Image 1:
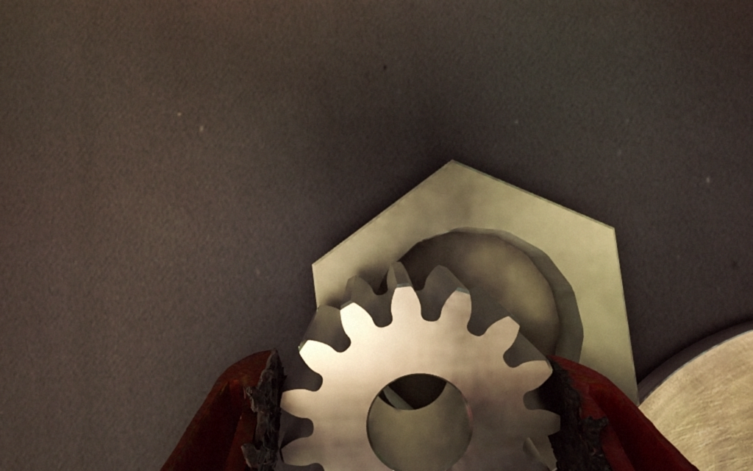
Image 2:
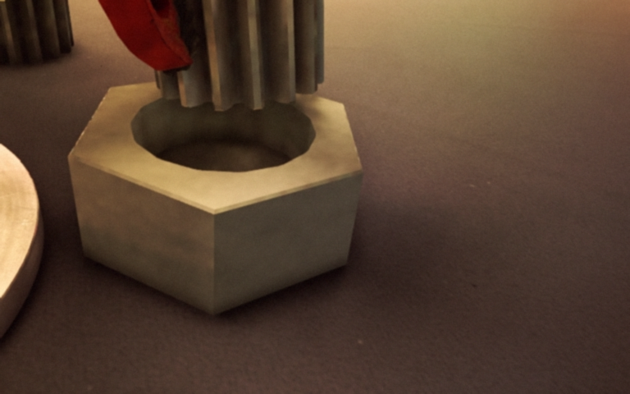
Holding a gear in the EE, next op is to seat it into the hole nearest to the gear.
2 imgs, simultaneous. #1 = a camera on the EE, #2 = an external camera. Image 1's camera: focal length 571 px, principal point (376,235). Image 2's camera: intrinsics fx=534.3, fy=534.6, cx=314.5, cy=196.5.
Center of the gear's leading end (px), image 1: (408,370)
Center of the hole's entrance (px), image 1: (475,334)
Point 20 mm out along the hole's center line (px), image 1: (495,348)
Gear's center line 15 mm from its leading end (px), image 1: (414,399)
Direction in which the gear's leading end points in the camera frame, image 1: [-0.01, -0.08, 1.00]
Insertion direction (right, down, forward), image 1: [0.00, 0.05, 1.00]
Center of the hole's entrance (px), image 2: (225,125)
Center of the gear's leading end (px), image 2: (241,82)
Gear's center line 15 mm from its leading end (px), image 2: (237,22)
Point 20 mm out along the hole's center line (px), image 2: (227,42)
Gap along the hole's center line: 5 mm
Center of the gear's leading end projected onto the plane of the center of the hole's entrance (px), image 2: (241,100)
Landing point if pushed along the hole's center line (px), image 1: (407,366)
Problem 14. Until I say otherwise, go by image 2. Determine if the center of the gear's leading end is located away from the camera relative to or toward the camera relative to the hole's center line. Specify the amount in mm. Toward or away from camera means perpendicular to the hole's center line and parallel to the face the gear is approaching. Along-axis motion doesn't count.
15 mm away
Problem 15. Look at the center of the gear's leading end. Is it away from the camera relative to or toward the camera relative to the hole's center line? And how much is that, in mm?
15 mm away
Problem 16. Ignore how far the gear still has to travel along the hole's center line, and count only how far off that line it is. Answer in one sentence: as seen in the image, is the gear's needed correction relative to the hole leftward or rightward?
Its needed correction is leftward.
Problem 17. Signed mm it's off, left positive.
-4 mm
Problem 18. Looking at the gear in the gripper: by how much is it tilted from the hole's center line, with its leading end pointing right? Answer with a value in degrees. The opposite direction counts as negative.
6
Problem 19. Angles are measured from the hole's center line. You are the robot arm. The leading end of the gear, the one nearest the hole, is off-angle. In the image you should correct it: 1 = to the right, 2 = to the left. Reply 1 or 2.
2
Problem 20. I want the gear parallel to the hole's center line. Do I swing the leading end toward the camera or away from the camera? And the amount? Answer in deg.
5° away
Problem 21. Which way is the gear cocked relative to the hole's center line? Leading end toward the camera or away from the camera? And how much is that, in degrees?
5° toward
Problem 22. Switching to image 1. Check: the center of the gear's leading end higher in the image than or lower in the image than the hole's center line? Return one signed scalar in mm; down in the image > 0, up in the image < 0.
6
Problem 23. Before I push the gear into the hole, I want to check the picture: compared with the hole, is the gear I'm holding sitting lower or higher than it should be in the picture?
lower
